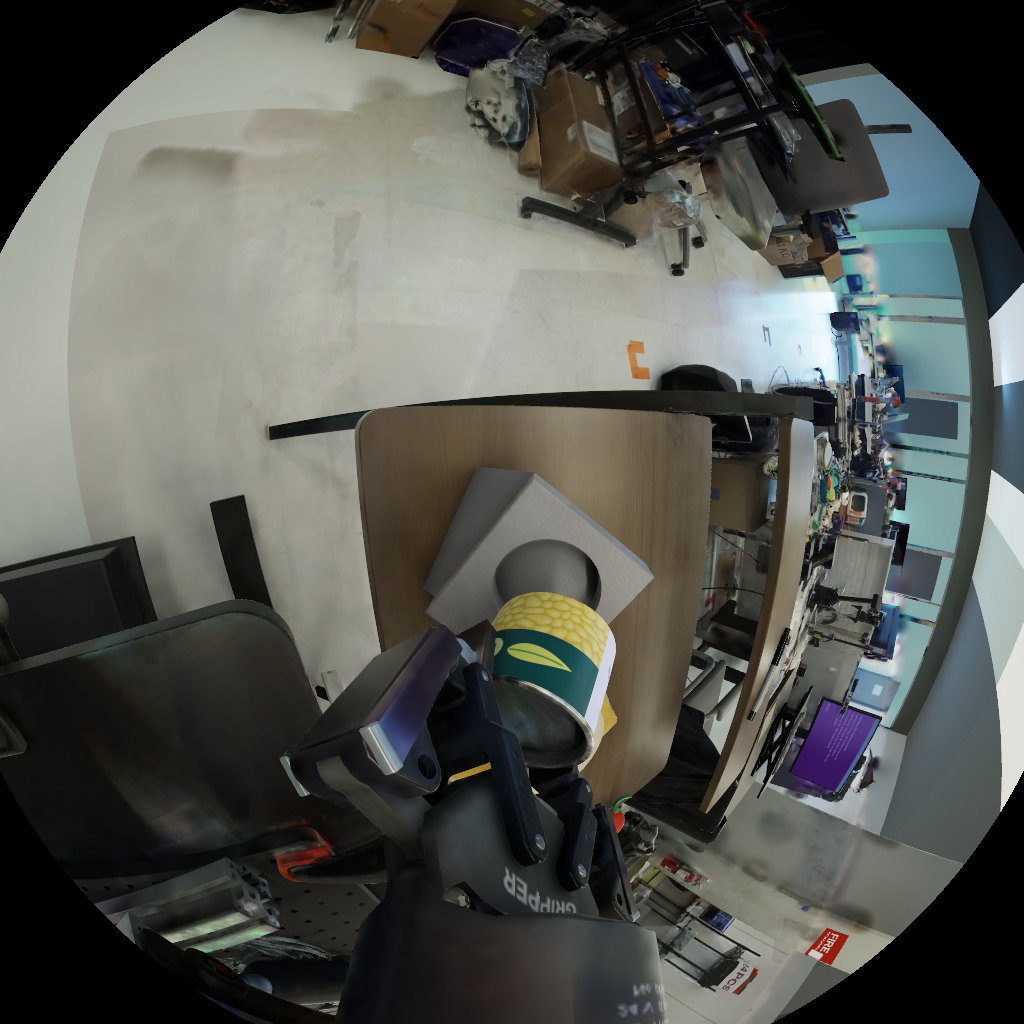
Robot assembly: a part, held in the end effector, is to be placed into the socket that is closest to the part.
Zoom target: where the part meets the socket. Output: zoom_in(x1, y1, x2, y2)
zoom_in(430, 480, 700, 750)
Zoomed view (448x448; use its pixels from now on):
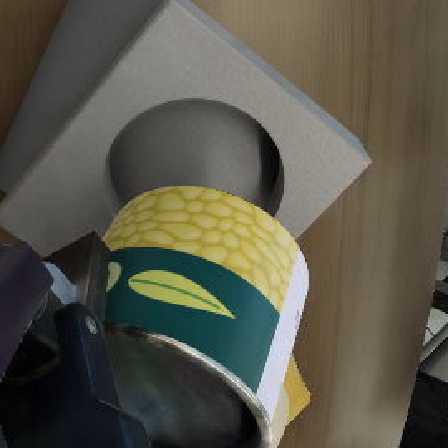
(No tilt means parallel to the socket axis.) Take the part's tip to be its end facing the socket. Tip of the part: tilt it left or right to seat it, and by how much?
Left by 16°
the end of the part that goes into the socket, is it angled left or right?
right
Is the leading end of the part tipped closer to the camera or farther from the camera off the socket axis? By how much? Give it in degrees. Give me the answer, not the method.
closer, 11 degrees
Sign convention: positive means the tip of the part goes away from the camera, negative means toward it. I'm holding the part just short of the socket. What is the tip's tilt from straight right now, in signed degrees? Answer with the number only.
-11
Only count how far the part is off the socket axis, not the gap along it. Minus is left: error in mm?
4 mm
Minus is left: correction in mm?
-4 mm
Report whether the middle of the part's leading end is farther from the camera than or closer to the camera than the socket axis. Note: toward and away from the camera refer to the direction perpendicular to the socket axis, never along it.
farther
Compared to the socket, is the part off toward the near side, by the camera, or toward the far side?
Toward the far side, 10 mm.
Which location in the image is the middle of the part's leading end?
(206, 268)
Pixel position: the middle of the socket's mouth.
(193, 184)
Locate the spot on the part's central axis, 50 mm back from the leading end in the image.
(148, 396)
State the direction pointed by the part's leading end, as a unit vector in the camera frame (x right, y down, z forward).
[0.36, -0.42, 0.83]
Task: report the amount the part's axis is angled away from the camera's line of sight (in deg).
47 degrees
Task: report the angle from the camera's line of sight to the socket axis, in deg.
26 degrees
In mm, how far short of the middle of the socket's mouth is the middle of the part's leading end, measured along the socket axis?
37 mm
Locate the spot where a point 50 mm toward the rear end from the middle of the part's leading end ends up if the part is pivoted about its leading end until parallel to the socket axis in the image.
(205, 378)
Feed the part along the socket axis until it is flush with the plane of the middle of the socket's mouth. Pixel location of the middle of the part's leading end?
(205, 210)
